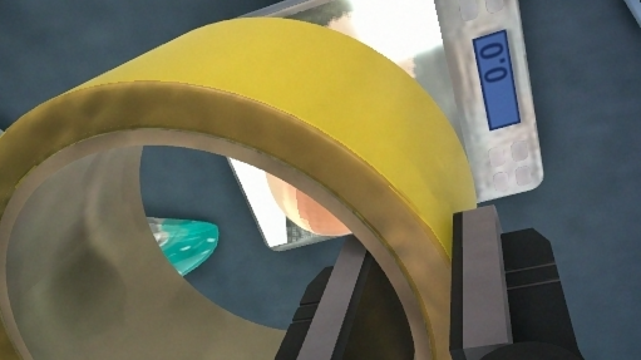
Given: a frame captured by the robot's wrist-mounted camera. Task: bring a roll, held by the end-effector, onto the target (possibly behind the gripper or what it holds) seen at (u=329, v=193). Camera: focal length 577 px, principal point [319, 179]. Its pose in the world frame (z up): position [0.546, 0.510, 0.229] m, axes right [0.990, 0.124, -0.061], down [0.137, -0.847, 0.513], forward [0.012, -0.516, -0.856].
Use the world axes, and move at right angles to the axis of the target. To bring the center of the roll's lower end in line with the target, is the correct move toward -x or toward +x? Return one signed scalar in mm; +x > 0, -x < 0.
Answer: 14
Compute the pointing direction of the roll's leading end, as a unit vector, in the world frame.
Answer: [0.18, -0.06, -0.98]
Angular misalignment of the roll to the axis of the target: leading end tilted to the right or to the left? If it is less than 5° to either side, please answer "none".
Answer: Right
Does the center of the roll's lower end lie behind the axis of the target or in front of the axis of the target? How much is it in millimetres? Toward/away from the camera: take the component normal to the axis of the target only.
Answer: 14 mm in front
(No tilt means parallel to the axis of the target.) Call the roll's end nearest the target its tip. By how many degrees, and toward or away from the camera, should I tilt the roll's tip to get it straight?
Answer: 3 degrees, toward the camera.
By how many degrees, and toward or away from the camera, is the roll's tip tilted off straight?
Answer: 3 degrees, away from the camera.
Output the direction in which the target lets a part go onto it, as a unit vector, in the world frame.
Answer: [0.00, 0.00, -1.00]
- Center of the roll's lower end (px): [279, 211]
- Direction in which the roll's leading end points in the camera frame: [0.23, -0.43, 0.87]
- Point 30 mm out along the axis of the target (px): [324, 248]
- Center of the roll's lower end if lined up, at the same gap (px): [323, 258]
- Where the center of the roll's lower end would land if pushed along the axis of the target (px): [292, 150]
